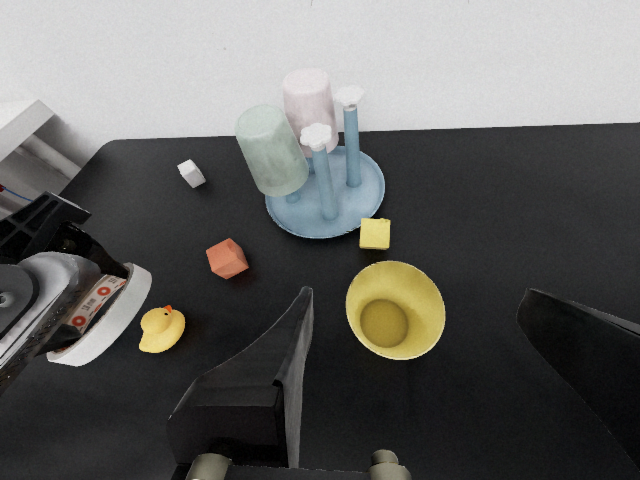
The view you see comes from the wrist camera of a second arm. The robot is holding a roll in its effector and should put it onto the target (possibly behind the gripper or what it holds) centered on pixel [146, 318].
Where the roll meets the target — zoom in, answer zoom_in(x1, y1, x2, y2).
zoom_in(40, 200, 210, 370)
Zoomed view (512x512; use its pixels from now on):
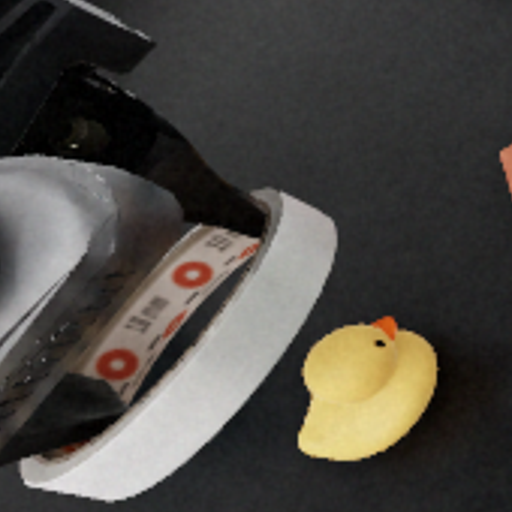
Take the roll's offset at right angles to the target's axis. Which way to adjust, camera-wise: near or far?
Far.
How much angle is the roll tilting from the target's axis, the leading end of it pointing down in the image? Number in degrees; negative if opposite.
7
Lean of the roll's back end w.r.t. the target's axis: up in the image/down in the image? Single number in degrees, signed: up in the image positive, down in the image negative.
7
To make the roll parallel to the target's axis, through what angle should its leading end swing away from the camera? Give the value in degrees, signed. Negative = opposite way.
20
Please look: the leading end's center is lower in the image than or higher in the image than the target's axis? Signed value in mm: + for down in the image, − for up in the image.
1.2
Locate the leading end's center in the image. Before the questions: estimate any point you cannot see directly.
(223, 339)
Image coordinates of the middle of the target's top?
(322, 357)
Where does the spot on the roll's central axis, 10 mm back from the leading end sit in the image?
(188, 327)
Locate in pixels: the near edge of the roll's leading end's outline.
(292, 346)
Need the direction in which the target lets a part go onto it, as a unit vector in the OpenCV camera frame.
[0.15, 0.48, 0.86]
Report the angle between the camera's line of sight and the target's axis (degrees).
45
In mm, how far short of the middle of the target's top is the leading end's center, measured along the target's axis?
39.0 mm
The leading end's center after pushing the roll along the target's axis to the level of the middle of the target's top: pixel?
(324, 361)
